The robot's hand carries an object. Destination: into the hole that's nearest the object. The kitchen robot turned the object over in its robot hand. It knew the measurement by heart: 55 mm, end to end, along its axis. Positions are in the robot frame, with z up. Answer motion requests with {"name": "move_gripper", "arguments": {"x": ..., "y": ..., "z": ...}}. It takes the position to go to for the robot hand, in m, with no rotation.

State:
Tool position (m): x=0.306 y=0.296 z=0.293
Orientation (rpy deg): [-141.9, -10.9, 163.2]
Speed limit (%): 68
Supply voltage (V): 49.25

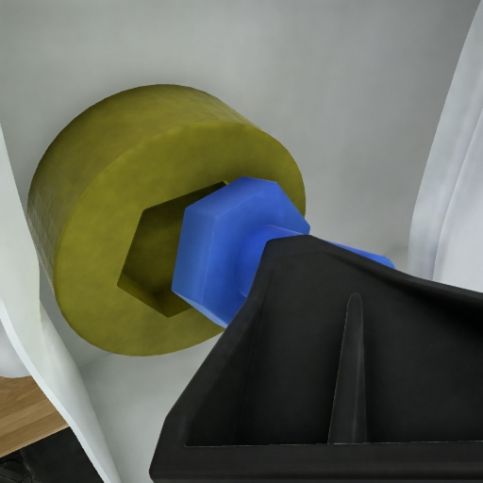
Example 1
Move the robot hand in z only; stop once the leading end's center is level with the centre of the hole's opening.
{"name": "move_gripper", "arguments": {"x": 0.306, "y": 0.296, "z": 0.285}}
